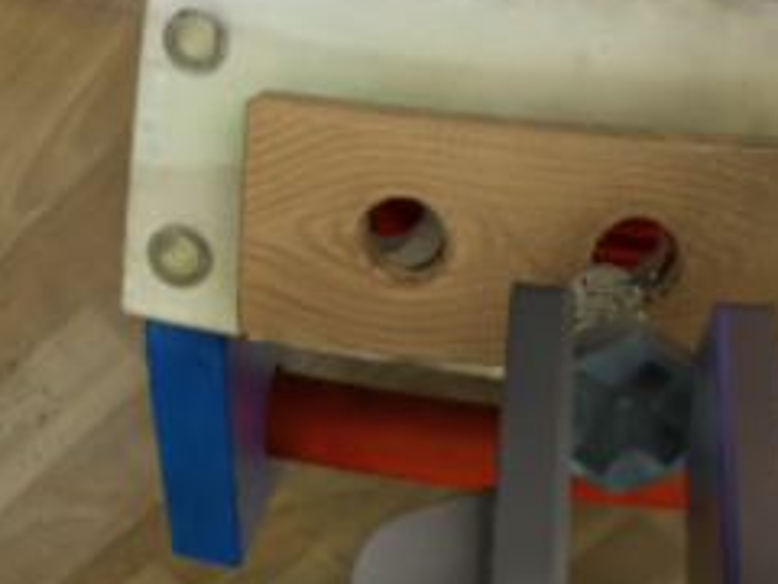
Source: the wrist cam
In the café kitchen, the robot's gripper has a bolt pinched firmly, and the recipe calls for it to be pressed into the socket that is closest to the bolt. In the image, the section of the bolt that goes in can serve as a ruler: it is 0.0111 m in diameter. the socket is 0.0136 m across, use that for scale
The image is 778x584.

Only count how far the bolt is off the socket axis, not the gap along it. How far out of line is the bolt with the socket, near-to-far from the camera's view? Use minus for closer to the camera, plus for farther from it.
+1.6 mm
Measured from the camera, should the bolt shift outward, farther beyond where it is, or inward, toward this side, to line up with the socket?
Inward
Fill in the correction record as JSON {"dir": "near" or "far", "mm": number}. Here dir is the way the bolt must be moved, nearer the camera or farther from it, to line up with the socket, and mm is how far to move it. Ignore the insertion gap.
{"dir": "near", "mm": 1.6}
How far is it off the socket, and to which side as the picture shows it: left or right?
6.1 mm to the left
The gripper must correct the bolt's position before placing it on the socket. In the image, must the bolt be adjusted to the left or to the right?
To the right
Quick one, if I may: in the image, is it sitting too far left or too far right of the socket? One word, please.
left
